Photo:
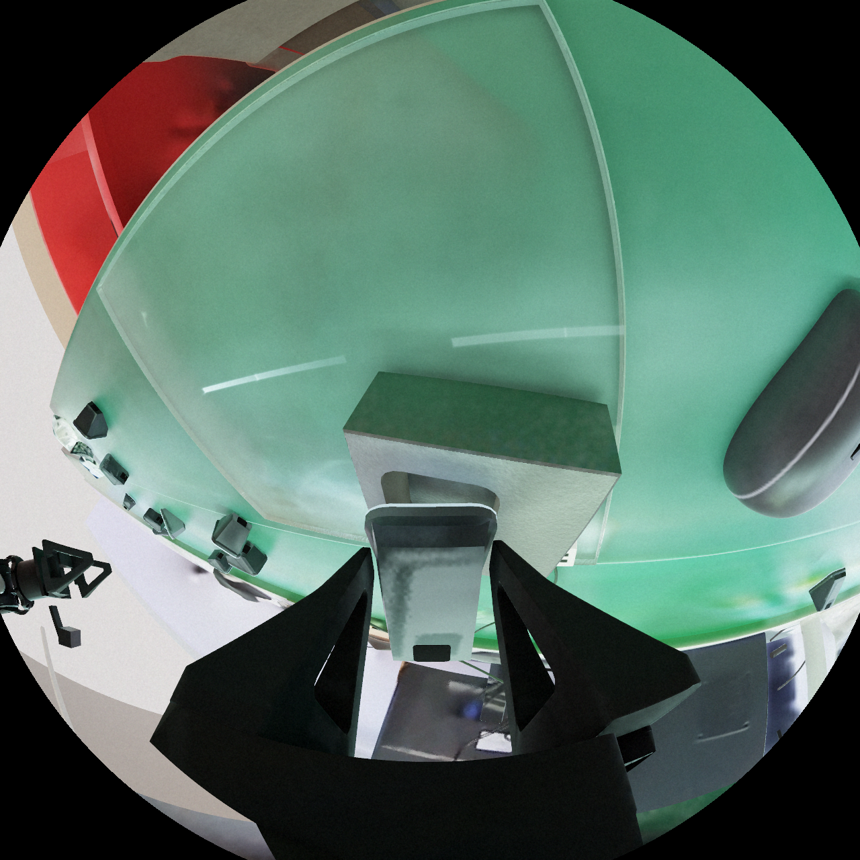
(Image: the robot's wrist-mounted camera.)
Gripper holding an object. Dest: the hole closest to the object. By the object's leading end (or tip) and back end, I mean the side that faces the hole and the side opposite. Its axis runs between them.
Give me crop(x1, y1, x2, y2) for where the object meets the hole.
crop(290, 450, 590, 750)
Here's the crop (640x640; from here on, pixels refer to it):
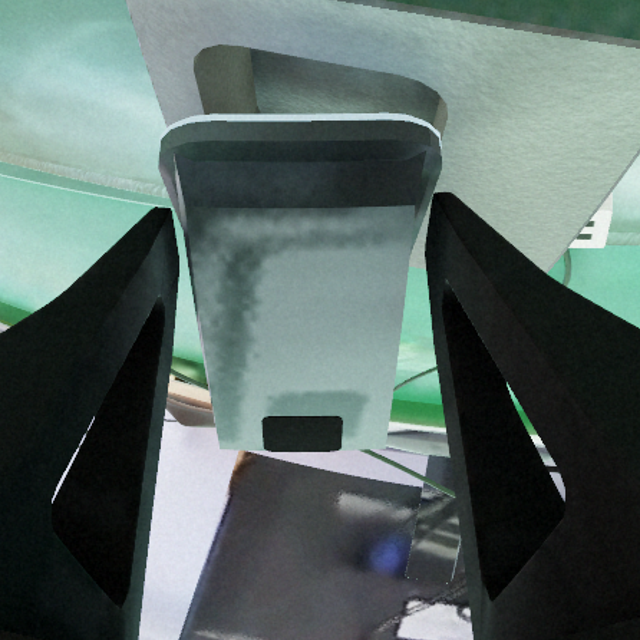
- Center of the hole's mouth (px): (317, 165)
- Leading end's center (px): (301, 207)
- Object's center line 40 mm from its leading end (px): (302, 418)
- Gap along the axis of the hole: 11 mm
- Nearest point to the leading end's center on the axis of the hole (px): (304, 215)
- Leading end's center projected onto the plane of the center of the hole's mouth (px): (315, 156)
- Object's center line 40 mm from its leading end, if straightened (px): (242, 410)
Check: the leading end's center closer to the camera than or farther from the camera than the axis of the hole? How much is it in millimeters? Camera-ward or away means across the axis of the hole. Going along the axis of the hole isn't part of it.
Closer, 3 mm
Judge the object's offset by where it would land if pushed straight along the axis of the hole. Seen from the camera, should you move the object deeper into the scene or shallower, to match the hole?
Deeper
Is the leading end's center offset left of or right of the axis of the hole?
Left
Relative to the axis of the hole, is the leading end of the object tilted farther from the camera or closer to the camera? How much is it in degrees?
Farther, 2 degrees
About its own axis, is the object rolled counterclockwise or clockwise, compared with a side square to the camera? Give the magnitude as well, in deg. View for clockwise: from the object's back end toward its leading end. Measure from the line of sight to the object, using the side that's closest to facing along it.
0 degrees
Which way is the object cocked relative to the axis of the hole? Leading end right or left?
Left
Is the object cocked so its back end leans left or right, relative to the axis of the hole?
Right
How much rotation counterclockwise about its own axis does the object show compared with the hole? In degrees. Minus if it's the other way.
-1
